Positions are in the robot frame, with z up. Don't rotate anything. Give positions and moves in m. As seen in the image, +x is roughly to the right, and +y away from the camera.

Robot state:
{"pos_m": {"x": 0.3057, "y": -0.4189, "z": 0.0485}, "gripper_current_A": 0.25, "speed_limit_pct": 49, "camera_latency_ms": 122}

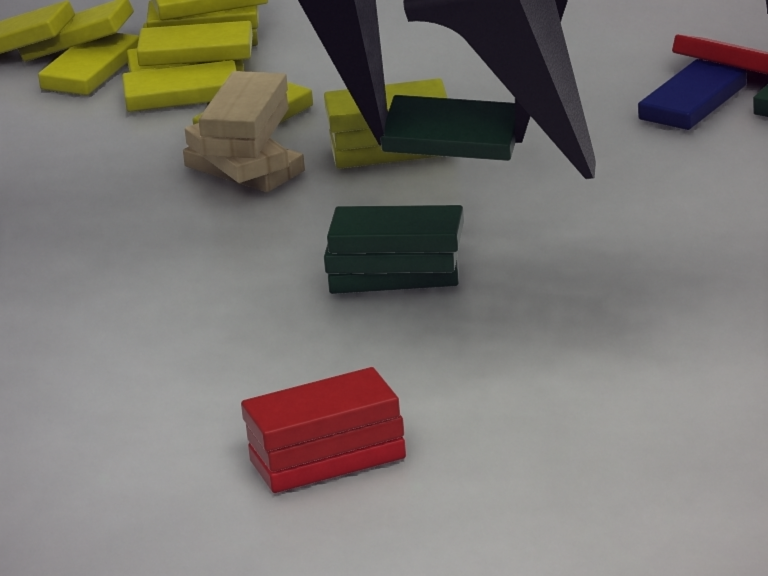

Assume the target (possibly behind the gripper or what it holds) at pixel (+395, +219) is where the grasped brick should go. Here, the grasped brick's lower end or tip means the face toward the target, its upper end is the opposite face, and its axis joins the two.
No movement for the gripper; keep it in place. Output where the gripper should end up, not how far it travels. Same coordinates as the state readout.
{"x": 0.3057, "y": -0.4189, "z": 0.0485}
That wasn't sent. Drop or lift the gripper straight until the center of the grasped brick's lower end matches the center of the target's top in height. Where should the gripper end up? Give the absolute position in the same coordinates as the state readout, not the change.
{"x": 0.3057, "y": -0.4189, "z": 0.0222}
